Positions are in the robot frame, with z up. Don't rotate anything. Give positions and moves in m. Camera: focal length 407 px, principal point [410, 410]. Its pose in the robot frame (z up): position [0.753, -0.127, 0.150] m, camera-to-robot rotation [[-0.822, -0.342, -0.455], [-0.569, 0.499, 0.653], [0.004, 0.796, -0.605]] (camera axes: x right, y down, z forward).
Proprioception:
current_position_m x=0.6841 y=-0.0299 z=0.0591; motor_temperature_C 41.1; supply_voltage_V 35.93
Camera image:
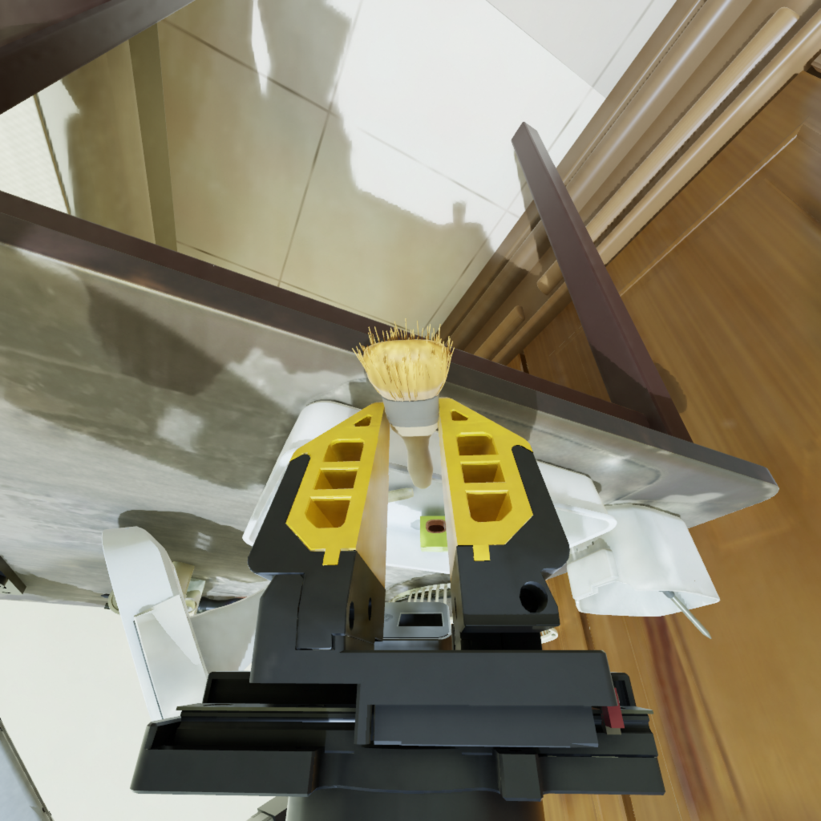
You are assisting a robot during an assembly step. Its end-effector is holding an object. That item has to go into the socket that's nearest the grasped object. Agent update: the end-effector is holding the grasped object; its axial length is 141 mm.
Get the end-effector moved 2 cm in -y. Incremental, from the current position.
x=0.0000 y=-0.0200 z=0.0000
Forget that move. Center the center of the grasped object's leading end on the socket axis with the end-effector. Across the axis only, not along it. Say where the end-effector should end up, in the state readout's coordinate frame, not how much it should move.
x=0.6772 y=-0.0345 z=0.0617
